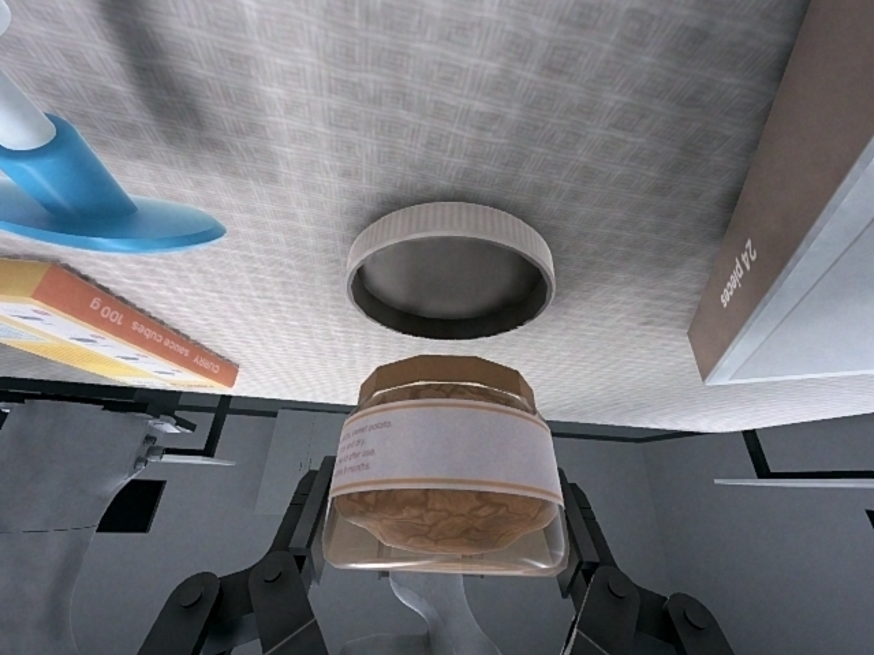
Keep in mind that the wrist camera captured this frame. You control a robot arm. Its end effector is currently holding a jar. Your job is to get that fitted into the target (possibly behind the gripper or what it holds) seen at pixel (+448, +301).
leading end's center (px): (446, 397)
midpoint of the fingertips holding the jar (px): (442, 466)
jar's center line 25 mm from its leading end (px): (445, 454)
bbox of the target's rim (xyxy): [351, 237, 546, 339]
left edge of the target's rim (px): (353, 299)
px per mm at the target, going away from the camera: 1.2
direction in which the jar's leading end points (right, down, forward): [0.03, -0.81, 0.59]
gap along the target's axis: 31.7 mm
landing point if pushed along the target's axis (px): (447, 333)

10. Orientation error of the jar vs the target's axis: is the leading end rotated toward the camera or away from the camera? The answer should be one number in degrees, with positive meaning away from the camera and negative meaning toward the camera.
10

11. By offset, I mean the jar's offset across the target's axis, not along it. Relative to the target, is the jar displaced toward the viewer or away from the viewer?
Away from the viewer

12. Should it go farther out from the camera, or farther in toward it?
Farther in toward the camera, 31.3 mm.
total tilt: 10°
